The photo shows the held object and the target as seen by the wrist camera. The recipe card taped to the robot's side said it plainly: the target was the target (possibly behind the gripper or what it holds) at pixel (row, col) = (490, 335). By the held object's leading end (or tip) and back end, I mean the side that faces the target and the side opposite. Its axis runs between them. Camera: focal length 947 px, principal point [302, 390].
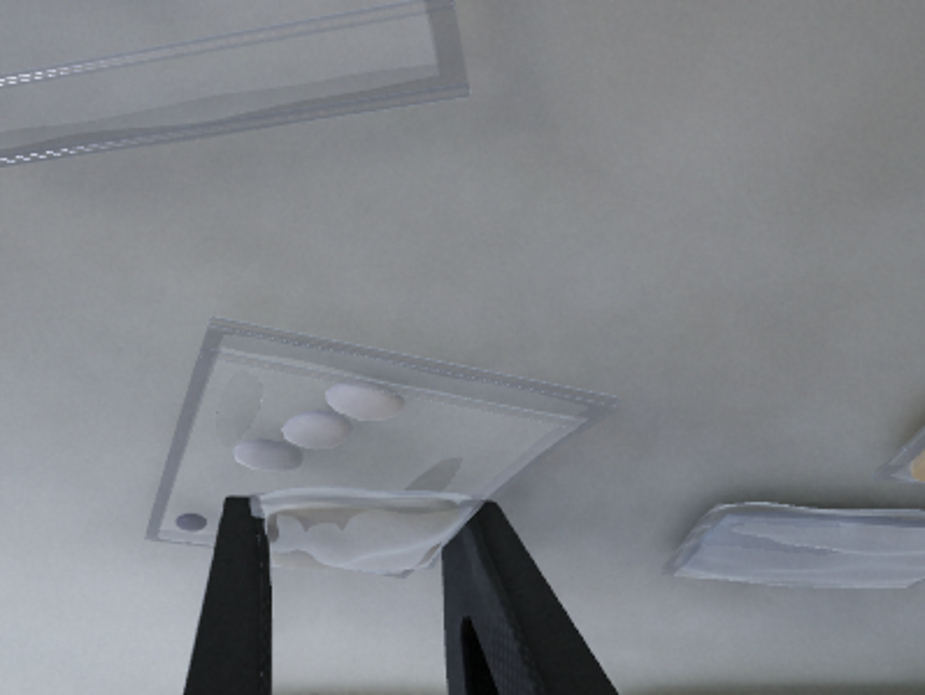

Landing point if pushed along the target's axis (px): [357, 491]
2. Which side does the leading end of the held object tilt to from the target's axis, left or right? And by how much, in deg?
4° left
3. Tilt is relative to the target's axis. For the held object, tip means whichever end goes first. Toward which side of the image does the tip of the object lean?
Left
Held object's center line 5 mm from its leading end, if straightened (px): [354, 550]
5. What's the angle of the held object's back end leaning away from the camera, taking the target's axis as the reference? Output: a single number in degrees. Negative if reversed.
+7
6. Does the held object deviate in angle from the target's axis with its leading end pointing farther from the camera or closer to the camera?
Closer
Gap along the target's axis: 3.8 mm
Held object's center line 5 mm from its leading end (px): [357, 551]
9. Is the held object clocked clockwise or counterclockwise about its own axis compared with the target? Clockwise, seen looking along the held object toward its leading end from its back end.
Counterclockwise
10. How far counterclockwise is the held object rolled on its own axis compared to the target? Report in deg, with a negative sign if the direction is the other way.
+12
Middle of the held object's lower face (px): [356, 516]
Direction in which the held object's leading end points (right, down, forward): [0.00, -0.93, 0.36]
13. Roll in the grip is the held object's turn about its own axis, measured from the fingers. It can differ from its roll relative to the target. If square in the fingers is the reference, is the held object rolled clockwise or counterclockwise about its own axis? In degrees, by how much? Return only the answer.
5° counterclockwise
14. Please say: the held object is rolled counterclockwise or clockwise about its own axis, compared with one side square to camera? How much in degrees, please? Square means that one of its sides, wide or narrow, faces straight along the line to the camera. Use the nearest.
4° clockwise
